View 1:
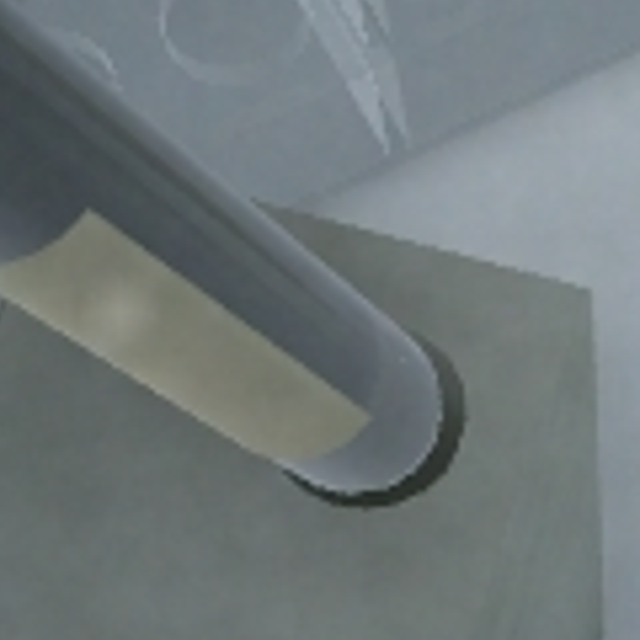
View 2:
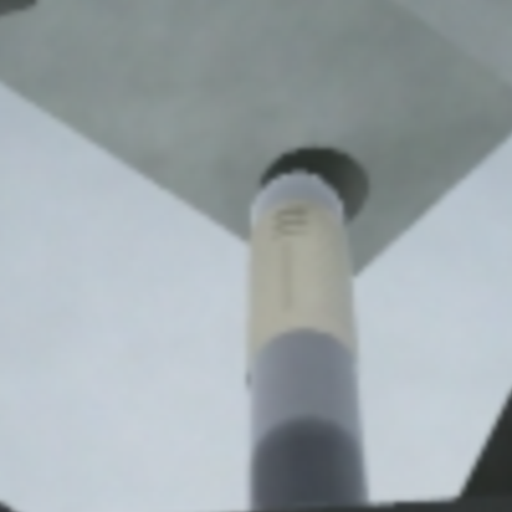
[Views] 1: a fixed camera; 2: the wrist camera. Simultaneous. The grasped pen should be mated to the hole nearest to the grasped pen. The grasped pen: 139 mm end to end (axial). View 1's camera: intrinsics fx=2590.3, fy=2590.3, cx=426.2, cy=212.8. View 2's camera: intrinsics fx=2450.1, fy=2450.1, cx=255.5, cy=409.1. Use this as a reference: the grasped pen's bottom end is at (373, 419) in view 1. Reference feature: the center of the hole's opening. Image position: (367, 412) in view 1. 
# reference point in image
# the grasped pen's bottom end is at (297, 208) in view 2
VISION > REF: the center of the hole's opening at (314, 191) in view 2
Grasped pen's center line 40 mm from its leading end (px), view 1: (43, 178)
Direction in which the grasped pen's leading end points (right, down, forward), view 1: [0.33, 0.32, 0.89]
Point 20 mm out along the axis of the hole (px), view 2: (323, 312)
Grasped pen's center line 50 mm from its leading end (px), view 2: (305, 410)
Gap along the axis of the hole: 3 mm
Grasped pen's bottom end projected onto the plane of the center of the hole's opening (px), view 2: (296, 191)
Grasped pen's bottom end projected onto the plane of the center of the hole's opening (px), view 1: (378, 441)
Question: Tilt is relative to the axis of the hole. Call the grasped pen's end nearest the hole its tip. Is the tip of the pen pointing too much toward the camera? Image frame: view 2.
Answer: No
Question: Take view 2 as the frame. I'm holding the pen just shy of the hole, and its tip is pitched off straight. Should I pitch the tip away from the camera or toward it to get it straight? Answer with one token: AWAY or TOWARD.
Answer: TOWARD
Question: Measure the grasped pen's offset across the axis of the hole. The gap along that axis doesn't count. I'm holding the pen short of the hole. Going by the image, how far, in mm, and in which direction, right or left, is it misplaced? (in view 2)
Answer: 2 mm, left
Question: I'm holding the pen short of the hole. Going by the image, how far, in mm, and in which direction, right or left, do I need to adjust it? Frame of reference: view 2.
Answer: 2 mm, right
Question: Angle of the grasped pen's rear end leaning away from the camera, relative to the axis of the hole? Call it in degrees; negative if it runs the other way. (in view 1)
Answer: -5
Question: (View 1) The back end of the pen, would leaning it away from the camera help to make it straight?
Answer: Yes
